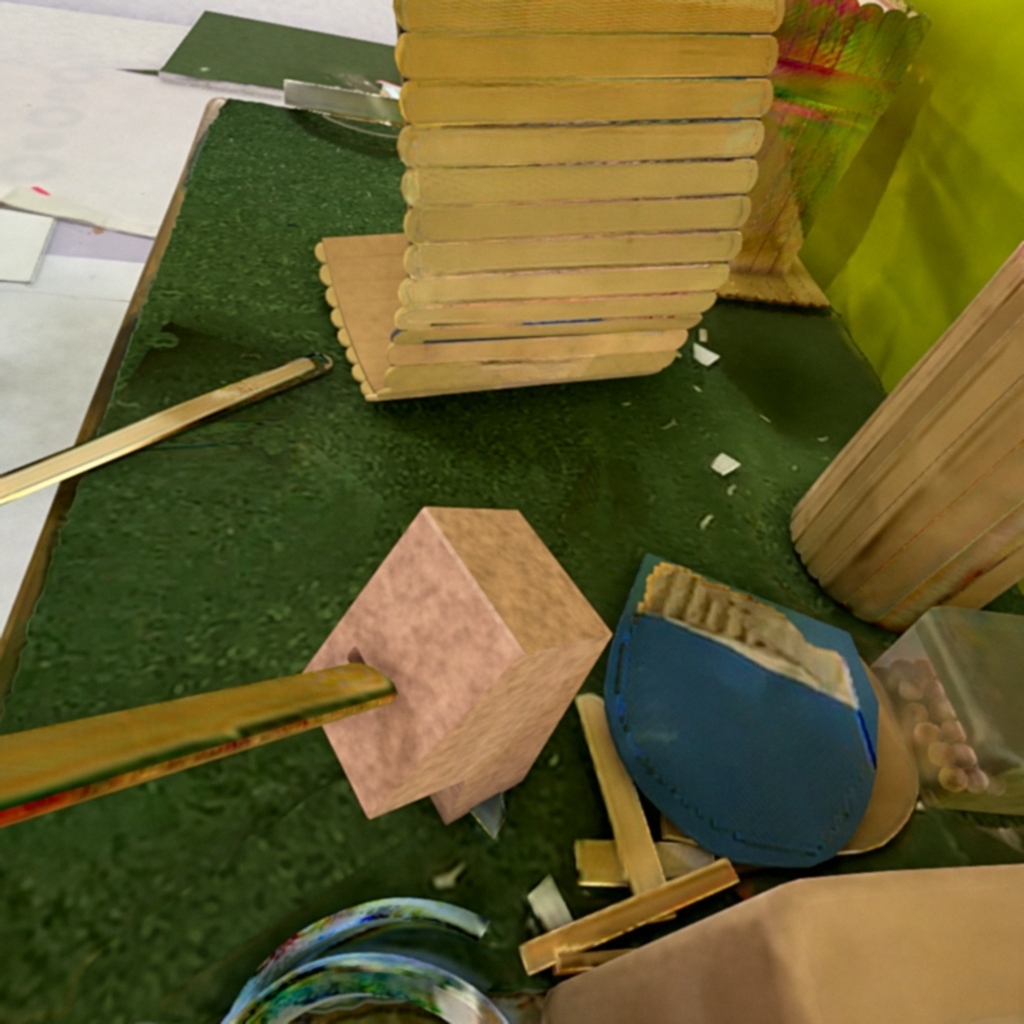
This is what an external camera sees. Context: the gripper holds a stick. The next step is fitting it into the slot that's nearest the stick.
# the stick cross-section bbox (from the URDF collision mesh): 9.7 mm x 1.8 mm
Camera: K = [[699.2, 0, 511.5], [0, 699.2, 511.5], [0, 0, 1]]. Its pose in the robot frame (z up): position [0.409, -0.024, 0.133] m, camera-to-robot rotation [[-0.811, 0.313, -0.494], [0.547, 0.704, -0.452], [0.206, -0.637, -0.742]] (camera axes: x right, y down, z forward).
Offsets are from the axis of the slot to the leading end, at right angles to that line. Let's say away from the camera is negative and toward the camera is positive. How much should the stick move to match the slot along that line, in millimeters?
-8.1 mm
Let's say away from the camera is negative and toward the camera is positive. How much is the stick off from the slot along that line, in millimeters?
+8.1 mm
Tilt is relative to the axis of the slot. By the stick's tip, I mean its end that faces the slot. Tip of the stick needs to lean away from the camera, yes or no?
No
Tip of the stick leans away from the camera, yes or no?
Yes
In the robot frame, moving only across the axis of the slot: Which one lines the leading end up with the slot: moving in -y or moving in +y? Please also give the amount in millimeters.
-y, 4.9 mm
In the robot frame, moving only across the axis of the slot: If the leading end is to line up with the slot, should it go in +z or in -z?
-z
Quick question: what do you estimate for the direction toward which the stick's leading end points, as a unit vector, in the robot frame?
[-0.77, -0.13, -0.62]
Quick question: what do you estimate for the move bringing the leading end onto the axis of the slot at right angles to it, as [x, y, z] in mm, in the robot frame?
[3.1, -4.9, -5.8]
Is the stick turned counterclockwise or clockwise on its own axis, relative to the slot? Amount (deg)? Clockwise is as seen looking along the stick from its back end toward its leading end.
counterclockwise, 19 deg
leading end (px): (385, 679)
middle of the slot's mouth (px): (365, 677)
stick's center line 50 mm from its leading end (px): (82, 758)
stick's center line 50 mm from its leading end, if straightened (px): (23, 758)
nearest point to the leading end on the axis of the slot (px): (352, 679)
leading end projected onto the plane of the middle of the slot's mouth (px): (397, 676)
